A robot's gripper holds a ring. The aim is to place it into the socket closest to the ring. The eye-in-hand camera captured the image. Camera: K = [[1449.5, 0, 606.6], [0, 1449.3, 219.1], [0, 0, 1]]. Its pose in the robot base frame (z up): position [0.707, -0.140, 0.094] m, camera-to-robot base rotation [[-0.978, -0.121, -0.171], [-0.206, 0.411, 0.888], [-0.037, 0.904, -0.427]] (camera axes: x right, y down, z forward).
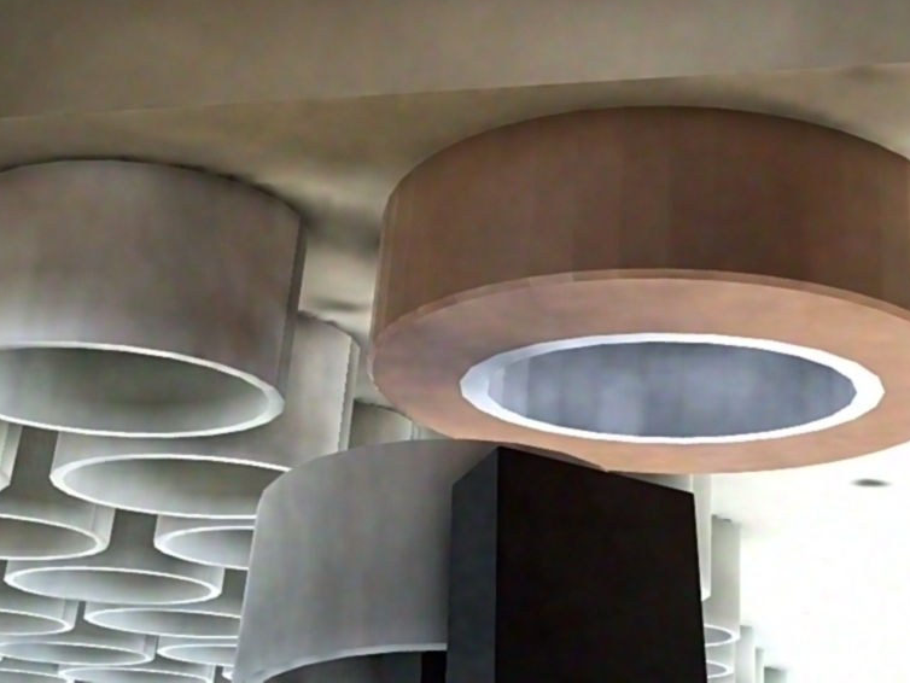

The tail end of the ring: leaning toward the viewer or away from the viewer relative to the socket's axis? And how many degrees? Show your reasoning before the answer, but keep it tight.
If it were straight, the ring would be seen about 76° from end-on
It's seen about 64° from end-on
Its tail end leans 76 - 64 = 12° toward the viewer, so its leading end points away from the viewer
Answer: 12° toward
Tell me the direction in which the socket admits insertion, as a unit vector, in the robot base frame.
[0.00, 0.00, -1.00]
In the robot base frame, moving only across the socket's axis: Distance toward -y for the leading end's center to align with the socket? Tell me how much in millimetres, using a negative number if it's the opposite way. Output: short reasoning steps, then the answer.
Move to the right ≈ 20.1 mm, along [-0.99, -0.16, 0.00]
Move away from the viewer ≈ 0.9 mm, along [-0.16, 0.99, 0.00]
y: 20.1 × -0.16 + 0.9 × 0.99 = -2.3 mm
Answer: 2.3
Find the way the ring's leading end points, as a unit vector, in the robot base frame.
[0.00, 0.21, -0.98]
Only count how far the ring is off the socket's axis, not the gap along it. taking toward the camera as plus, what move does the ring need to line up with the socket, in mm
-0.9 mm
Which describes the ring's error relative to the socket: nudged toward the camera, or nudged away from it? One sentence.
It's nudged toward the camera.
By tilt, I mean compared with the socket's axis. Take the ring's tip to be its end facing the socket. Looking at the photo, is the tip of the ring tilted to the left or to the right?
To the left.
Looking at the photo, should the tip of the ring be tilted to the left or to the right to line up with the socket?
To the right.
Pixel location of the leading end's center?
[447, 510]
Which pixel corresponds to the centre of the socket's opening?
[669, 394]
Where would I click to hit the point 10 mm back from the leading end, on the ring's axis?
[440, 615]
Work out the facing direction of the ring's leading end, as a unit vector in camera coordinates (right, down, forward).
[-0.01, -0.80, 0.61]
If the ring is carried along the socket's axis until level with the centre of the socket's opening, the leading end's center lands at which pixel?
[458, 380]
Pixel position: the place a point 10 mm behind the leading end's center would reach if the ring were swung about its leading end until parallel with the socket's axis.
[437, 622]
